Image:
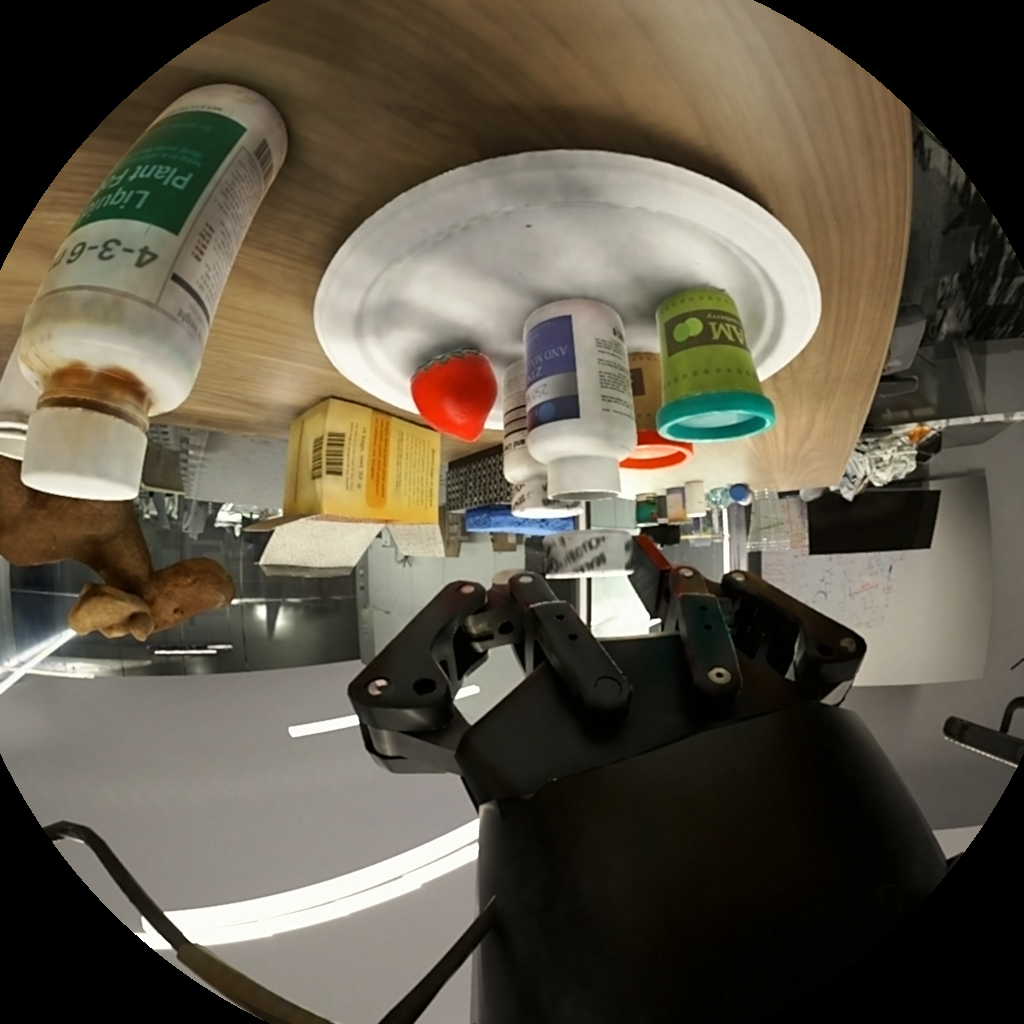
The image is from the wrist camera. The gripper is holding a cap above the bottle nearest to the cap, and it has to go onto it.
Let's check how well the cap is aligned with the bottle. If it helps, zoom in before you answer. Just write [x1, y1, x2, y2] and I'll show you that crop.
[540, 450, 690, 600]
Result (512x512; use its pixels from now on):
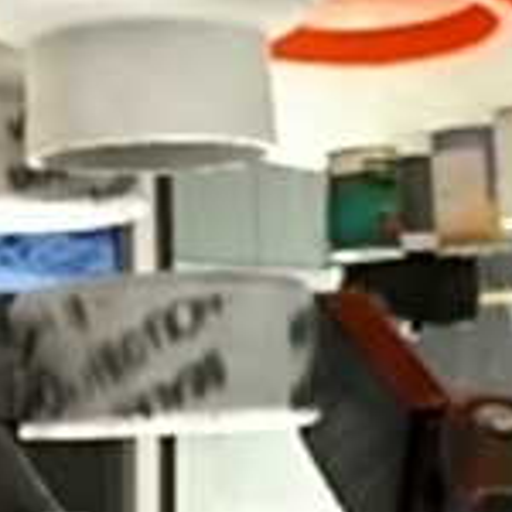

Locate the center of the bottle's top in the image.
(152, 158)

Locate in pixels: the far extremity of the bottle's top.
(153, 173)

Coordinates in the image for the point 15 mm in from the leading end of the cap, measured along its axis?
(165, 408)

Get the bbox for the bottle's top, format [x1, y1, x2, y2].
[27, 139, 279, 174]

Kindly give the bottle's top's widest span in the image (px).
253 px

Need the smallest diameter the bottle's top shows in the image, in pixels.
34 px

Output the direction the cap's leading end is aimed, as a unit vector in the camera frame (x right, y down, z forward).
[-0.02, -0.98, 0.18]

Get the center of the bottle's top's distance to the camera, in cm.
16.1 cm

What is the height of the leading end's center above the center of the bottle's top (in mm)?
15 mm

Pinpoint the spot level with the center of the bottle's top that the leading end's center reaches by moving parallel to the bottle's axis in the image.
(157, 167)

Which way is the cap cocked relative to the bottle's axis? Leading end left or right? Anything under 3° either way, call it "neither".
neither

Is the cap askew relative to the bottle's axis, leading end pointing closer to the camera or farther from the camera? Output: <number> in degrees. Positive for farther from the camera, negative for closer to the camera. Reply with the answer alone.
4.7

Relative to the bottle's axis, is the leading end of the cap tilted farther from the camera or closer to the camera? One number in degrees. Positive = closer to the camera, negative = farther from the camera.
-4.7

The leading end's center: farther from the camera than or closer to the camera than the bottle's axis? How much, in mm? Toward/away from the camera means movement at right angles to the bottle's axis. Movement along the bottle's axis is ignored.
Unclear from this view: somewhere between 2 mm closer and 11 mm farther. A closer look or another angle would help.
